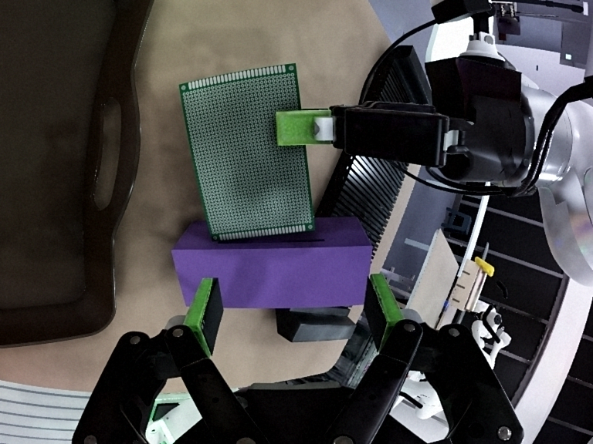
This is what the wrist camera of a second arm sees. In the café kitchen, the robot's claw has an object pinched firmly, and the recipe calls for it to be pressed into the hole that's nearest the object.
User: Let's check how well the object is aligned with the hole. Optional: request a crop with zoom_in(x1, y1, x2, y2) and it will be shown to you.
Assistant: zoom_in(120, 30, 400, 310)
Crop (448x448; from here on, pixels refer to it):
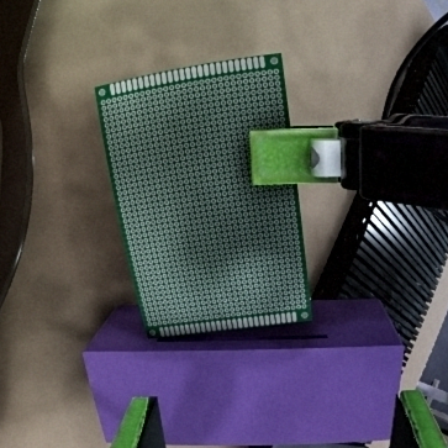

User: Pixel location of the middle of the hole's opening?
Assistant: (241, 338)

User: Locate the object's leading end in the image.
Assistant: (228, 329)

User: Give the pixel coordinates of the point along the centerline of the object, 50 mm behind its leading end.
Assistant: (209, 227)

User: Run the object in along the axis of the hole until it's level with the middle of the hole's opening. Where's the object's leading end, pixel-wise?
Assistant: (228, 337)

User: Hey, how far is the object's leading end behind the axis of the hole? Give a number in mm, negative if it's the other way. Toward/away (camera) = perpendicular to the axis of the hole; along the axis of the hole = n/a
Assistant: 1.9

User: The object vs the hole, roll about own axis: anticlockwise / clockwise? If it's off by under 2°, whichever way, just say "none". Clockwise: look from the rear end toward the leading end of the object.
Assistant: none

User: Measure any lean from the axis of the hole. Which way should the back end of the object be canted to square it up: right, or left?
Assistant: It should be canted right.

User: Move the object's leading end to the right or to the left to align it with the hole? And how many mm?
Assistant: Right, 5.8 mm

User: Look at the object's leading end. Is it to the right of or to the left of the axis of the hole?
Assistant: Left
